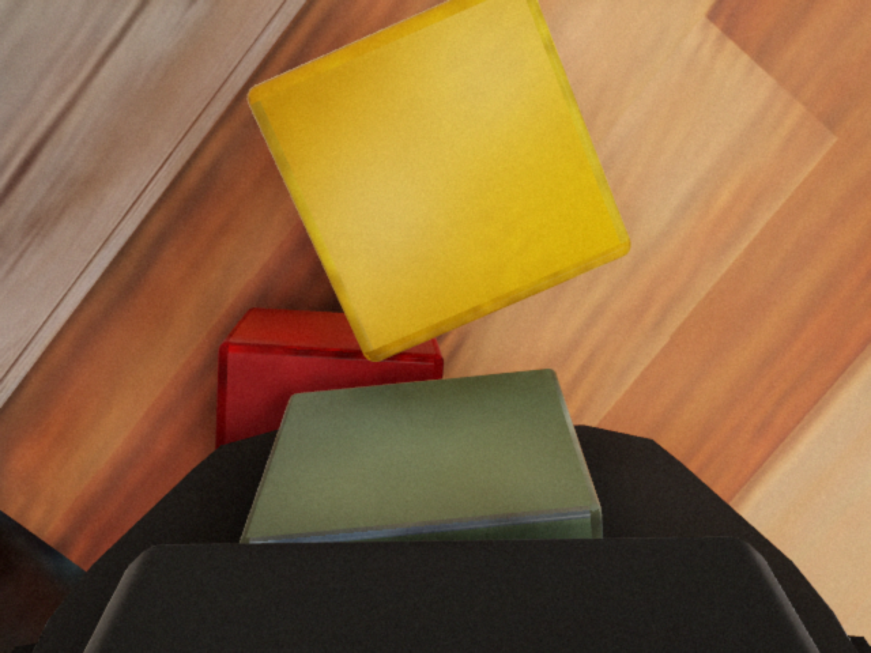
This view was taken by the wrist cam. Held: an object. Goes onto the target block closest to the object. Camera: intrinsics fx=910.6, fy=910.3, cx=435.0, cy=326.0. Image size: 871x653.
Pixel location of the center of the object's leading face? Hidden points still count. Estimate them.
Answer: [436, 494]

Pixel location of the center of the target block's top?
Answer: [326, 455]

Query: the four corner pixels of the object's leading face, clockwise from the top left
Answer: [288, 392], [556, 365], [571, 588], [328, 610]

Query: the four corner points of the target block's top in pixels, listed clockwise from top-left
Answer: [216, 342], [445, 355], [429, 562], [209, 553]

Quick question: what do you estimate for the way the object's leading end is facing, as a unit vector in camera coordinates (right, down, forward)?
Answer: [0.00, -0.36, 0.93]

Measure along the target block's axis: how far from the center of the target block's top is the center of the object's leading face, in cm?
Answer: 2.0 cm

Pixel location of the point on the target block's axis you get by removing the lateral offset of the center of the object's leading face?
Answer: [317, 512]

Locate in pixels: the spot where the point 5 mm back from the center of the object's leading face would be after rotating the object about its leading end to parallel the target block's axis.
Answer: [439, 511]

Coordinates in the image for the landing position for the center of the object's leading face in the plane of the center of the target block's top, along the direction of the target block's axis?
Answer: [426, 441]

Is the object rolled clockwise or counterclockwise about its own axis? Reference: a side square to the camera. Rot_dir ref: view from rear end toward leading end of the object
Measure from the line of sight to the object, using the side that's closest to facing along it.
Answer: counterclockwise

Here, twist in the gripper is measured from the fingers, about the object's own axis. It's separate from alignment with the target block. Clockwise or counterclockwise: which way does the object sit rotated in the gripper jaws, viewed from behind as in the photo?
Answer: Counterclockwise

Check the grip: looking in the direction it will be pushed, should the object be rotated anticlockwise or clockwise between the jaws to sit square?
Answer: It should be rotated clockwise between the jaws.

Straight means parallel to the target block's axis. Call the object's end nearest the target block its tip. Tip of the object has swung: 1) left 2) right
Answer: 2

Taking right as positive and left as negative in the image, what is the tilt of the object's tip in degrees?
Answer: 3.6°

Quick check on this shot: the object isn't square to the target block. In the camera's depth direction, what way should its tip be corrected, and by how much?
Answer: Away from the camera, 10.4°

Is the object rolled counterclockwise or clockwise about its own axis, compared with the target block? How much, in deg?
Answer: 10.9° counterclockwise

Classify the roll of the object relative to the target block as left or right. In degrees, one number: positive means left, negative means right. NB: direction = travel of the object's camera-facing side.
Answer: 10.9

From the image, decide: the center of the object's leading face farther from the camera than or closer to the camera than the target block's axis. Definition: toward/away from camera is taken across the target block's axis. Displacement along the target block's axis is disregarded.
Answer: closer

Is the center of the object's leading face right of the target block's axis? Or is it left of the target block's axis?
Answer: right

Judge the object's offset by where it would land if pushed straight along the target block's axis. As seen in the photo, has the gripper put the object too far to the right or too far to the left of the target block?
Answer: It has put it too far to the right.
